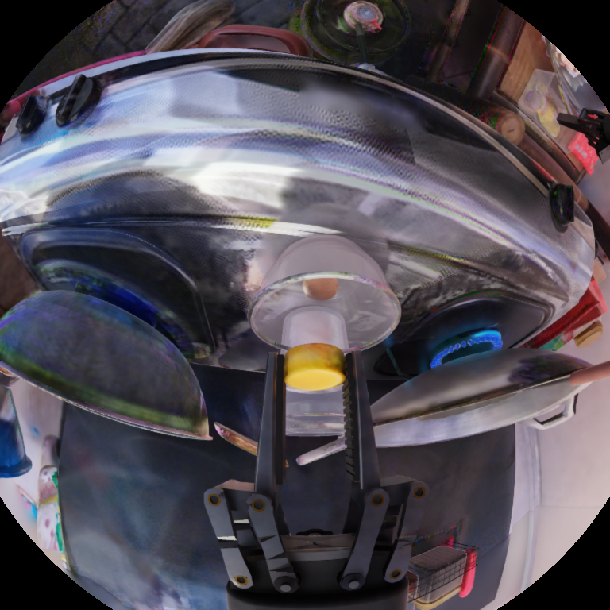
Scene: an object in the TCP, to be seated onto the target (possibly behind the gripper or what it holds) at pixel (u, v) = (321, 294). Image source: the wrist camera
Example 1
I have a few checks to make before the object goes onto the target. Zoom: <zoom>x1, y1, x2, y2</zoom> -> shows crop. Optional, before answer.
<zoom>230, 230, 430, 430</zoom>
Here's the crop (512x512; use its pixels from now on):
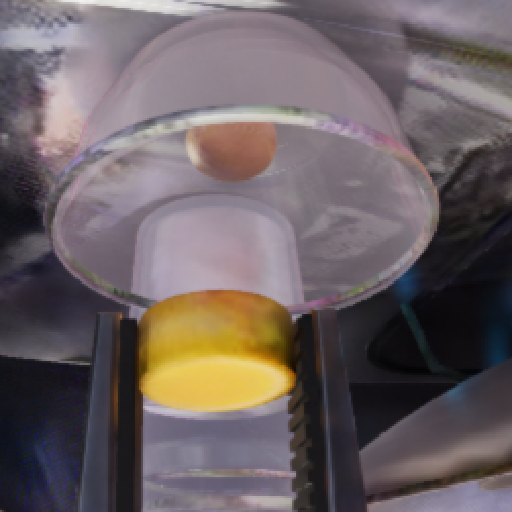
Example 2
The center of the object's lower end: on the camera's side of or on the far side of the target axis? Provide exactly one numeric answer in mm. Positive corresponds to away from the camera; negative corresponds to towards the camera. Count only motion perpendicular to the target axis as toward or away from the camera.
-7
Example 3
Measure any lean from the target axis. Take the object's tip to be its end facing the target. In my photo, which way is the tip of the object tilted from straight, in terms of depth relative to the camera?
Away from the camera
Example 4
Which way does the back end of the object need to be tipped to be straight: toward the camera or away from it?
The back end needs to be tipped away from the camera.
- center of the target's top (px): (233, 164)
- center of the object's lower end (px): (215, 324)
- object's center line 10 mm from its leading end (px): (215, 368)
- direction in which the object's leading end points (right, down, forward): [0.01, -0.77, 0.63]
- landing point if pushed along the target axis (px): (214, 147)
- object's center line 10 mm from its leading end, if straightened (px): (215, 370)
